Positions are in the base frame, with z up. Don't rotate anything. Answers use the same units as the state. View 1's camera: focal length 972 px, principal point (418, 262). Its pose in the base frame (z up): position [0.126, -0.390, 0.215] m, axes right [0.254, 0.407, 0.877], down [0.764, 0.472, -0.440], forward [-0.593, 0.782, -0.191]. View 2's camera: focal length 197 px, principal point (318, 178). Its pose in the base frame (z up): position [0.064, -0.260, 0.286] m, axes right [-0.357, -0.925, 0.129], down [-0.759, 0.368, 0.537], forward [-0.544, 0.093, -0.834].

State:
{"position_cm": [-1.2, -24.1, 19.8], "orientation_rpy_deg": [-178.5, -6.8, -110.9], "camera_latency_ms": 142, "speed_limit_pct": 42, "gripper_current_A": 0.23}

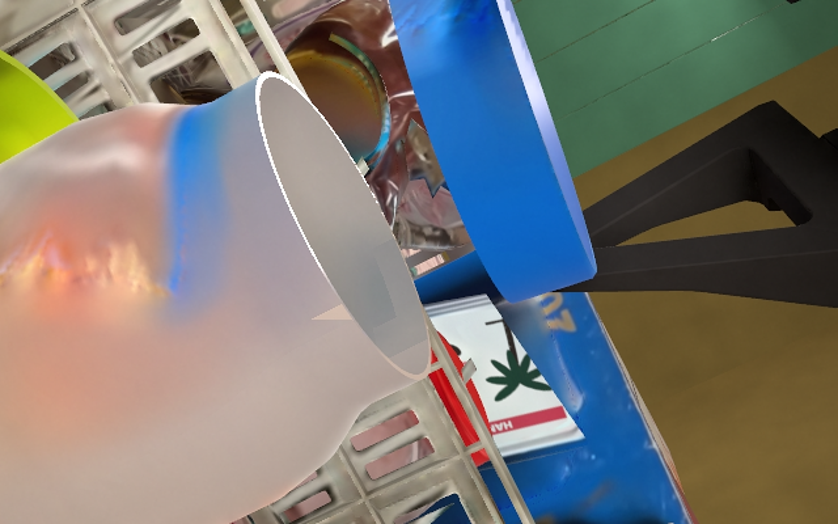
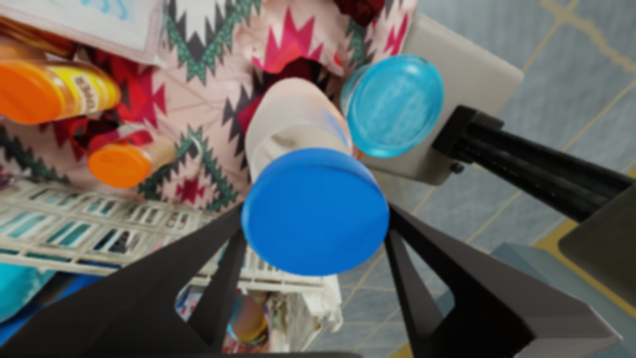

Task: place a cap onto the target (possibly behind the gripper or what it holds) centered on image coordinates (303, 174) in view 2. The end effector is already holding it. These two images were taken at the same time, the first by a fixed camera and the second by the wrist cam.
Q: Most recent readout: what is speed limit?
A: 42%
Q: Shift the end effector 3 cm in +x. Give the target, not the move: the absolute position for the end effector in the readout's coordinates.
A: [1.8, -24.1, 19.8]
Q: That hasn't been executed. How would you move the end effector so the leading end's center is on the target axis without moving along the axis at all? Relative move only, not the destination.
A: [0.9, 0.2, 0.0]
